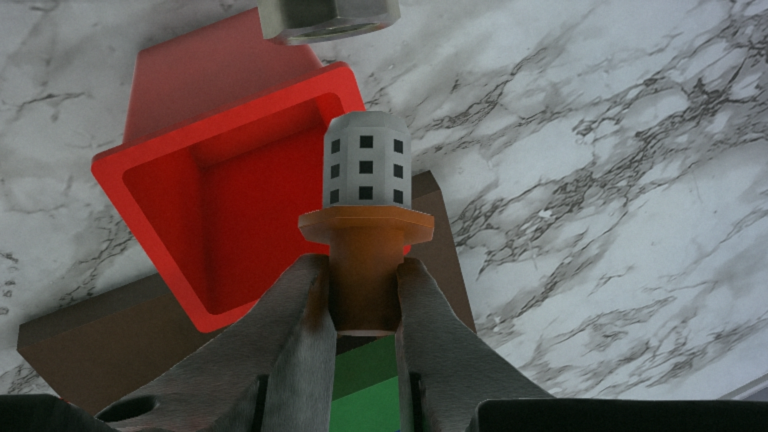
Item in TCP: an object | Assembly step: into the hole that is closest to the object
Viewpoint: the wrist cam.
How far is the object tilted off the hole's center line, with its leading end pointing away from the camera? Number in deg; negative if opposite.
22.1
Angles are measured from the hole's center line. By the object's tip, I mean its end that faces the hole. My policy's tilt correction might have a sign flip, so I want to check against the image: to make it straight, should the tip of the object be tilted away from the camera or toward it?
The tip should be tilted toward the camera.
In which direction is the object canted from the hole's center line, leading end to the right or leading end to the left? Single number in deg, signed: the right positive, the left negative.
10.1
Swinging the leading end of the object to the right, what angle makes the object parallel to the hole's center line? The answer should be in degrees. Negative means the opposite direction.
-10.1
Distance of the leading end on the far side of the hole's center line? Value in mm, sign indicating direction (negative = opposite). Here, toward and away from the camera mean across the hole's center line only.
-1.1
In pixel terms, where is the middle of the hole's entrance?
[334, 33]
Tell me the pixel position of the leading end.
[368, 123]
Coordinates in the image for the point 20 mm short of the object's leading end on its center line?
[367, 219]
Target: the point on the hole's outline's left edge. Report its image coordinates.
[286, 41]
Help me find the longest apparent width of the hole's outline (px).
95
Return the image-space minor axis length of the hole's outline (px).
11
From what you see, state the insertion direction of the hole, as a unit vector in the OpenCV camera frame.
[-0.17, -0.98, -0.13]
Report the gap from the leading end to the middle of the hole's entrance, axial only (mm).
18.7
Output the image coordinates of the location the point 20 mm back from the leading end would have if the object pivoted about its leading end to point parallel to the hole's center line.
[385, 220]
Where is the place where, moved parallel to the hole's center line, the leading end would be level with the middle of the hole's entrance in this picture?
[352, 29]
